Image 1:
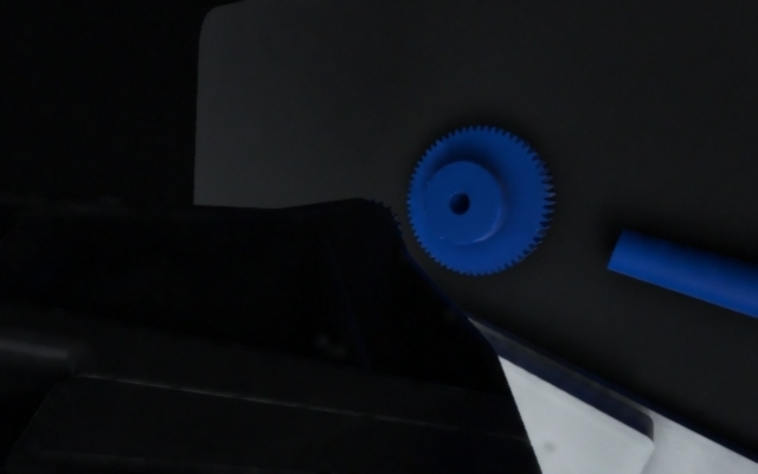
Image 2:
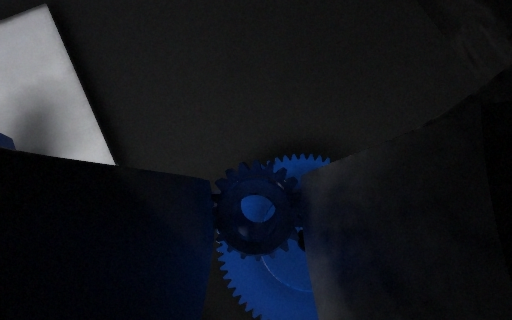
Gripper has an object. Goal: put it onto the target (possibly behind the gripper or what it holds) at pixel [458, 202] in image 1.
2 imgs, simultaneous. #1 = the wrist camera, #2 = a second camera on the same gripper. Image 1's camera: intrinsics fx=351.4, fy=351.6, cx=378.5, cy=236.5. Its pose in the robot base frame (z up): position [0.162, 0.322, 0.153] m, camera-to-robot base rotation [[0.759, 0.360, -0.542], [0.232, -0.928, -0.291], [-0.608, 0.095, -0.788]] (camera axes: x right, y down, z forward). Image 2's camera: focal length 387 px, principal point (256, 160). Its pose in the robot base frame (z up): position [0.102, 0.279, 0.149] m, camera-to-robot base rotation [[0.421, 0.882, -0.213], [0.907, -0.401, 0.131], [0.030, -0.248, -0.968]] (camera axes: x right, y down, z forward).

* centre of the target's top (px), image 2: (310, 238)
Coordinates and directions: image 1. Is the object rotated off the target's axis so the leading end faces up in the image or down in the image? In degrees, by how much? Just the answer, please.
up, 13°
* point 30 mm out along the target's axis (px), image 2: (330, 232)
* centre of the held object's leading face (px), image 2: (258, 204)
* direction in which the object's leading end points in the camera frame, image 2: [0.04, 0.00, 1.00]
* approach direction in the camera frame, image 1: [0.61, -0.09, 0.79]
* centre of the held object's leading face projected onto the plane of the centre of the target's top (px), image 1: (421, 223)
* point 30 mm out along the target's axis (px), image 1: (420, 204)
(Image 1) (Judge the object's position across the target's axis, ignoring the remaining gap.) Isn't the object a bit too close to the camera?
No
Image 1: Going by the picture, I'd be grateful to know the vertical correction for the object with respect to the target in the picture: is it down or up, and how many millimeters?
Up, 7.3 mm
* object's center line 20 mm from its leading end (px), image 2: (255, 217)
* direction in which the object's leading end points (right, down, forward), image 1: [0.47, -0.32, 0.82]
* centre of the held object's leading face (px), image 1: (375, 229)
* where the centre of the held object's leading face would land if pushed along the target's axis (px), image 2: (254, 218)
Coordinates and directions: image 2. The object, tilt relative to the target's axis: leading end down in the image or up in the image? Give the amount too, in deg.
up, 15°
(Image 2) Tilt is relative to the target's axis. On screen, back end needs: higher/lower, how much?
Higher, 15°
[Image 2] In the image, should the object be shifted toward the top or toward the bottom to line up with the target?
Toward the bottom
